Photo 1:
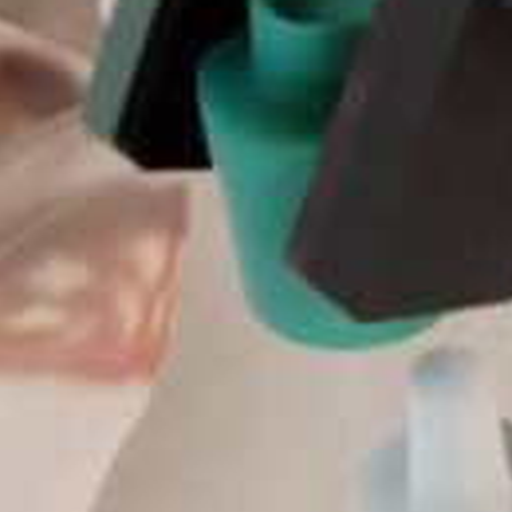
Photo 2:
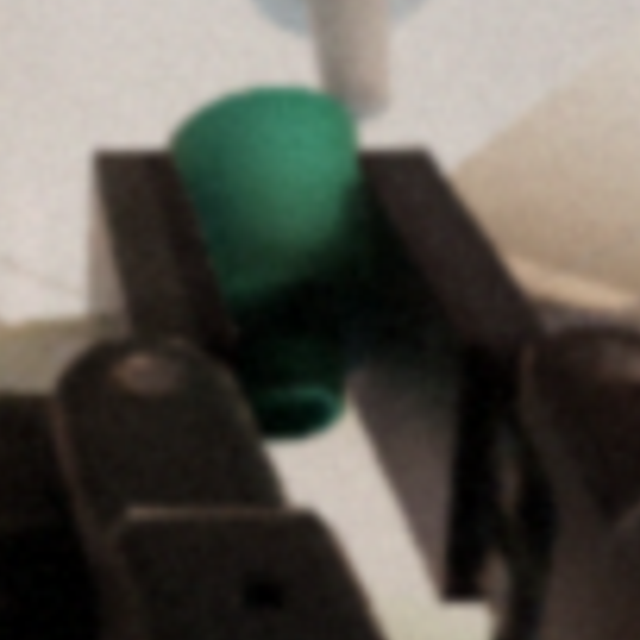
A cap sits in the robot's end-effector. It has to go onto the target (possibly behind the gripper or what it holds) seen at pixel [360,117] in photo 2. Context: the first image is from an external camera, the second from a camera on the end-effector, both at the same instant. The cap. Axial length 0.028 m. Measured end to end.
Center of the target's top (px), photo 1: (448, 360)
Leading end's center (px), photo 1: (358, 272)
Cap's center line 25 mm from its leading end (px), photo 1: (327, 15)
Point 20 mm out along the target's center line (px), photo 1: (433, 159)
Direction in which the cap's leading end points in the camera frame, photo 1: [0.14, 0.76, 0.64]
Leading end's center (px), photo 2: (258, 140)
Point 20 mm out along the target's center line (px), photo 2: (386, 308)
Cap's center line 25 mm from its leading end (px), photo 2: (281, 389)
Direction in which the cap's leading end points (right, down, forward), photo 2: [0.01, -0.81, 0.59]
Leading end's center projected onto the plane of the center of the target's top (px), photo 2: (256, 113)
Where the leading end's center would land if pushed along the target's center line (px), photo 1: (361, 299)
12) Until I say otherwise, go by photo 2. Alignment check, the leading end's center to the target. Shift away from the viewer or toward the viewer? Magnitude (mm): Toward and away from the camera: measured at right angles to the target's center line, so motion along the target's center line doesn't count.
Away, 2.3 mm
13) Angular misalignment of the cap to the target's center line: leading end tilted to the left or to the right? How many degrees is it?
0°
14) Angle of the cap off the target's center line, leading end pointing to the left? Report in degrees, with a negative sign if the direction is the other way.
0
